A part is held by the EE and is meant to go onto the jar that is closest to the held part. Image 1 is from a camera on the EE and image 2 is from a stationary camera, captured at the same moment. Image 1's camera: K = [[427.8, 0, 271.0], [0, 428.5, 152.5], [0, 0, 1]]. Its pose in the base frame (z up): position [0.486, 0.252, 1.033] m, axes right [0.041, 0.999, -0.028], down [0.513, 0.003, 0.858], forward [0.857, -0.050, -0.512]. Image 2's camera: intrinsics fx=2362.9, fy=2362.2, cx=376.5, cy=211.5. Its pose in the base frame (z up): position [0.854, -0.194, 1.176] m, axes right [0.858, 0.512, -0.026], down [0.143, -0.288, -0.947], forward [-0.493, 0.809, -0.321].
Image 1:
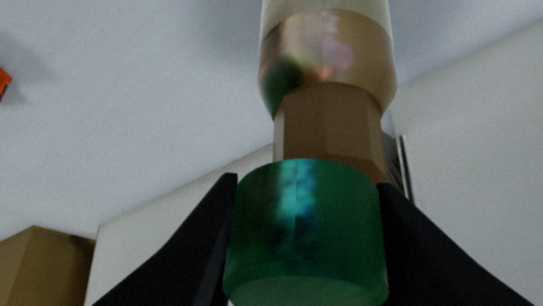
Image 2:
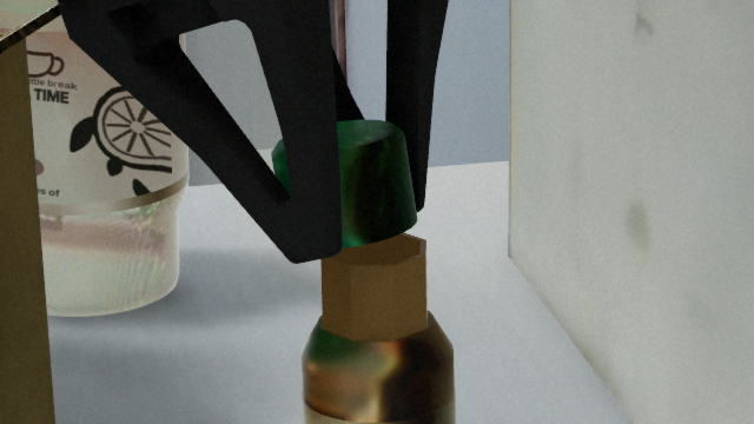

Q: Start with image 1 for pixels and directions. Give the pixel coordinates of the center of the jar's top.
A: (328, 182)
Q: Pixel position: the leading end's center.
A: (306, 200)
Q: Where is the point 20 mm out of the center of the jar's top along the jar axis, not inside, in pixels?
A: (332, 266)
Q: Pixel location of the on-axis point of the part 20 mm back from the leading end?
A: (306, 289)
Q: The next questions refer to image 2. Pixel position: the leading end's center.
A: (351, 228)
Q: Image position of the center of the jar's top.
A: (373, 247)
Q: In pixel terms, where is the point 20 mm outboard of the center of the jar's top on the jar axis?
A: (371, 167)
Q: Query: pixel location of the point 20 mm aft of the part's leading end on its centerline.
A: (339, 147)
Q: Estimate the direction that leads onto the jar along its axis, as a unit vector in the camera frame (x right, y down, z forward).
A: [0.03, 0.95, 0.32]
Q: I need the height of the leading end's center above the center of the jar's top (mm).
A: 6 mm
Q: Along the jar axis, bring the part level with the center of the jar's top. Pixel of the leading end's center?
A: (352, 252)
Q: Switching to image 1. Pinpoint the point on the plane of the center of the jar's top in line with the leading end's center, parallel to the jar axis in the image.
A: (306, 176)
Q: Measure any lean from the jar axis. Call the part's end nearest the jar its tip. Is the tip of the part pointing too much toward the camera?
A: No
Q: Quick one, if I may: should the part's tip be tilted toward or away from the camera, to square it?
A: Toward
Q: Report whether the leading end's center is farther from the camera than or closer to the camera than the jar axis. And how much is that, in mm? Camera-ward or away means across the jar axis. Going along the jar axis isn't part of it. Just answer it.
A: closer, 3 mm
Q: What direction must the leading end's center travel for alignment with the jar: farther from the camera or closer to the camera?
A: farther
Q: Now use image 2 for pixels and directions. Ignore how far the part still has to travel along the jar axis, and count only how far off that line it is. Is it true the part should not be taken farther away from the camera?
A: No
